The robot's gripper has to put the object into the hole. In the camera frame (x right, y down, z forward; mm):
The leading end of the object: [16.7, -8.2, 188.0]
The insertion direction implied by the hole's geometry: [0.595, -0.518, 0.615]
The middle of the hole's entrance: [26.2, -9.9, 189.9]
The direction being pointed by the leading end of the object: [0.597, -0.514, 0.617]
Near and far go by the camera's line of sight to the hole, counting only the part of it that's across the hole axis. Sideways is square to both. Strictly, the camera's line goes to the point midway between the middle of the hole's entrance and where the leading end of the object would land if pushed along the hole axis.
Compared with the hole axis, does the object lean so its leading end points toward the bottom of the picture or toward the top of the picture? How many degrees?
Down, 0.3 degrees
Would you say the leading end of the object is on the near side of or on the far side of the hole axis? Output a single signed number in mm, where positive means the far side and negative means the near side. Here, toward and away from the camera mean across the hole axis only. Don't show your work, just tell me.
+3.3
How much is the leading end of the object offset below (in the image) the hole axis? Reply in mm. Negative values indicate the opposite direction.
-5.1
